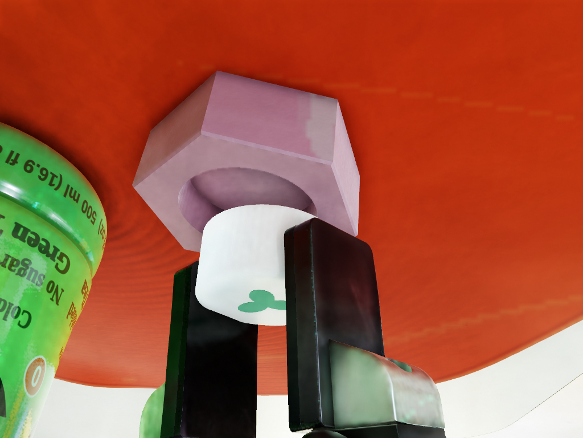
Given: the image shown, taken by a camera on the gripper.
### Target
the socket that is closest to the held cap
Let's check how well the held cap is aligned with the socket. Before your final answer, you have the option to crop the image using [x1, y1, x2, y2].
[110, 70, 450, 410]
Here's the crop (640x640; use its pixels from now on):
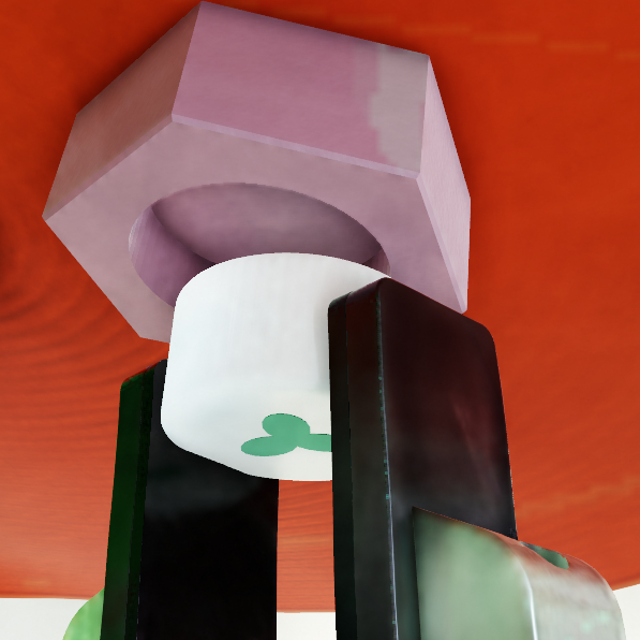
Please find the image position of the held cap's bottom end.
[301, 314]
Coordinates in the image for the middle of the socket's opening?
[259, 268]
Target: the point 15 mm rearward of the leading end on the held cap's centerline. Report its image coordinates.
[292, 429]
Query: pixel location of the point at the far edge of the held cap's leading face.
[290, 367]
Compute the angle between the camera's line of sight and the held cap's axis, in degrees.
62°
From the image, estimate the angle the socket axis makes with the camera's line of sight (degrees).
56°
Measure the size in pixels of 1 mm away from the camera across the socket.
4.7
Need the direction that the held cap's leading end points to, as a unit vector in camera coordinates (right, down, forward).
[0.05, -0.86, 0.50]
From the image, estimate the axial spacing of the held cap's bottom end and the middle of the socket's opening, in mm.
4 mm
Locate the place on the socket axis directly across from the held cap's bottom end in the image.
[255, 294]
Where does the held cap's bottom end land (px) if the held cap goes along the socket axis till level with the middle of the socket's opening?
[305, 289]
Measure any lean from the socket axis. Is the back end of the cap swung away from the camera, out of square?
Yes
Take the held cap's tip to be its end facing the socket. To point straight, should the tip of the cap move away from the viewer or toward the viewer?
away
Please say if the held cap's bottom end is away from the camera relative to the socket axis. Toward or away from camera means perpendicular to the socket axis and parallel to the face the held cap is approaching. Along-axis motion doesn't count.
Yes
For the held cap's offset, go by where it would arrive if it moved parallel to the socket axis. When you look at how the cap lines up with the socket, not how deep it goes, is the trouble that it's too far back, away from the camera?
Yes
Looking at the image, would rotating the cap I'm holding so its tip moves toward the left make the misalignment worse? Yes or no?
Yes
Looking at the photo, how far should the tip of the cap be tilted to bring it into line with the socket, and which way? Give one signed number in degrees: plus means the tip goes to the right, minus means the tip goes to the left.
4°
